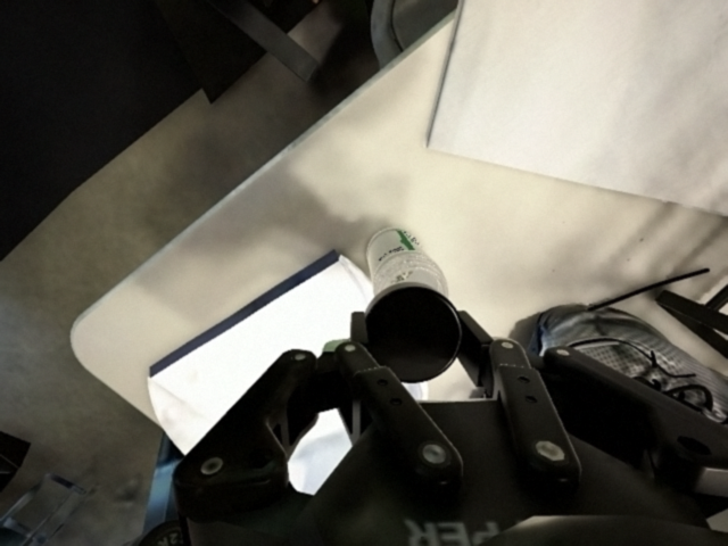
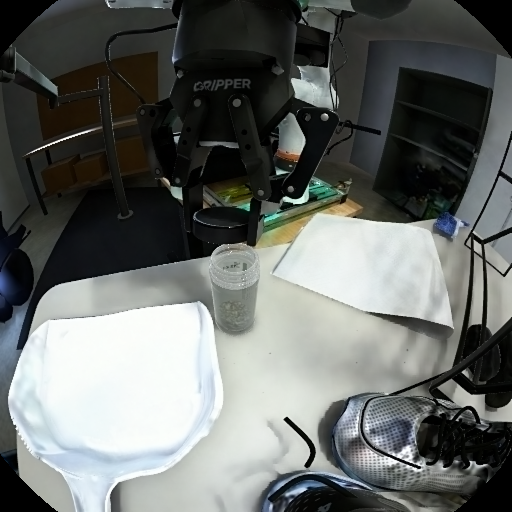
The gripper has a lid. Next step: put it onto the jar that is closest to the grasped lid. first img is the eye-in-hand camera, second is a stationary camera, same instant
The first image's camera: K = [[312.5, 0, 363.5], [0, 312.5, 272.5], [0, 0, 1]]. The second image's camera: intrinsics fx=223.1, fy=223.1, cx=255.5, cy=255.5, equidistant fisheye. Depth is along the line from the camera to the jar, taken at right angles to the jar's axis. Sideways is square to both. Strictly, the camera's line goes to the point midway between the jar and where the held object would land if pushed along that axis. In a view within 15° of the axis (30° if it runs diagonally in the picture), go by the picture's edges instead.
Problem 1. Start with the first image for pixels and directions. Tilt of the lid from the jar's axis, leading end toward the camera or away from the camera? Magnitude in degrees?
away, 11°
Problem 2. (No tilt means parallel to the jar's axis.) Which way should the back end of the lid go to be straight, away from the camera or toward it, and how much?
Away from the camera, 11 degrees.
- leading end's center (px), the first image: [408, 328]
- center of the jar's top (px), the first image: [414, 299]
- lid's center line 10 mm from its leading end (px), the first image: [412, 334]
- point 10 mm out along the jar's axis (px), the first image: [417, 306]
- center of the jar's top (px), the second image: [234, 256]
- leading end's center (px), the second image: [223, 230]
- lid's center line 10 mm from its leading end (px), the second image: [224, 218]
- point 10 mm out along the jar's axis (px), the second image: [234, 248]
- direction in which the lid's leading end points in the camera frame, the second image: [-0.09, 0.87, 0.49]
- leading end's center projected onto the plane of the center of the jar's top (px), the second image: [224, 256]
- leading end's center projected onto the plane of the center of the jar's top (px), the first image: [400, 304]
